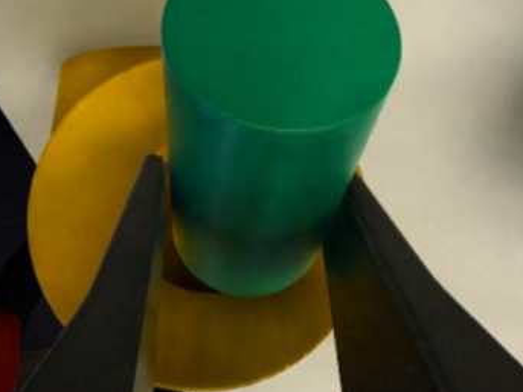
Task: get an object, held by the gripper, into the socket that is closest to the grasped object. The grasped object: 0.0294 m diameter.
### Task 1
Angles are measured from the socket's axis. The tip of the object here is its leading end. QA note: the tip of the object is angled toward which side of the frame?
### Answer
Right
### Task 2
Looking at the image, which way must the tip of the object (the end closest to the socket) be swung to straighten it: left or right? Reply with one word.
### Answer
left
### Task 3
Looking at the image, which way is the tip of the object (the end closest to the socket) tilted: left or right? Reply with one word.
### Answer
right
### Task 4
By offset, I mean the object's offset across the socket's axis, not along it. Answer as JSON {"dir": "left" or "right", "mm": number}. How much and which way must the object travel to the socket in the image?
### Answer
{"dir": "left", "mm": 6.9}
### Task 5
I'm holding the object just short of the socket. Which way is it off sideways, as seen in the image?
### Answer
Right.
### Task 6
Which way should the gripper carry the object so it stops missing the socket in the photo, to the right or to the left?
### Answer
It should carry it to the left.
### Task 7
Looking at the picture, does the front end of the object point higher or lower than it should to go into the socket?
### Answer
lower
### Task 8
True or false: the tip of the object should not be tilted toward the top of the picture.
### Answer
False
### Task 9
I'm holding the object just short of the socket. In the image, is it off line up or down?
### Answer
down
